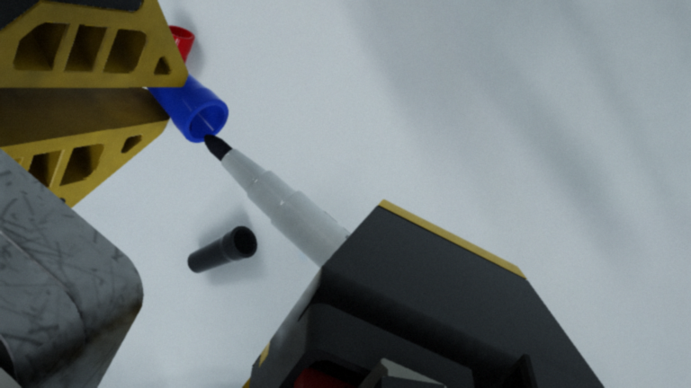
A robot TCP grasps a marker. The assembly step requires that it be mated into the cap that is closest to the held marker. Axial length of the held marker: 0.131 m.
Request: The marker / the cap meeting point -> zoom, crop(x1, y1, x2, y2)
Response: crop(130, 70, 280, 220)
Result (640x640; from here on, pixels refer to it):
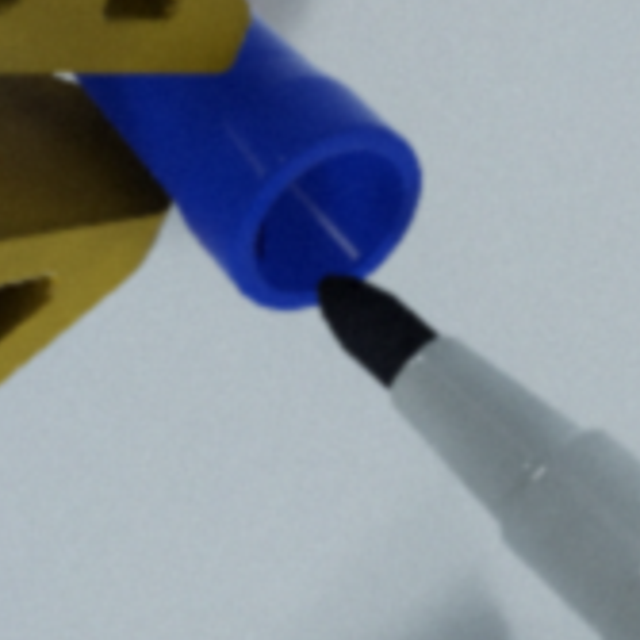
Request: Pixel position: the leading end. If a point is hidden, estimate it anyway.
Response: [322, 281]
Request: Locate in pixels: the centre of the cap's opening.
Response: [330, 223]
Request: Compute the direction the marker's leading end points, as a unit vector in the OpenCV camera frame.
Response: [-0.74, -0.64, 0.21]
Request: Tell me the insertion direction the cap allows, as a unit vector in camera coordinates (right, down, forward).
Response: [-0.64, -0.63, 0.44]
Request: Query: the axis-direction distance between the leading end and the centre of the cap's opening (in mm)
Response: 2.8
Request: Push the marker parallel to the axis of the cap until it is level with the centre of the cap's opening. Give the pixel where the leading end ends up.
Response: [297, 254]
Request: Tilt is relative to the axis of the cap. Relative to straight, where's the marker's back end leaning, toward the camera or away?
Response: It's leaning away from the camera.
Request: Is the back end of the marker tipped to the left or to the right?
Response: right
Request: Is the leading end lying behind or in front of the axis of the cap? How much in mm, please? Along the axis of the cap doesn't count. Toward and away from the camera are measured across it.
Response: 0.1 mm behind
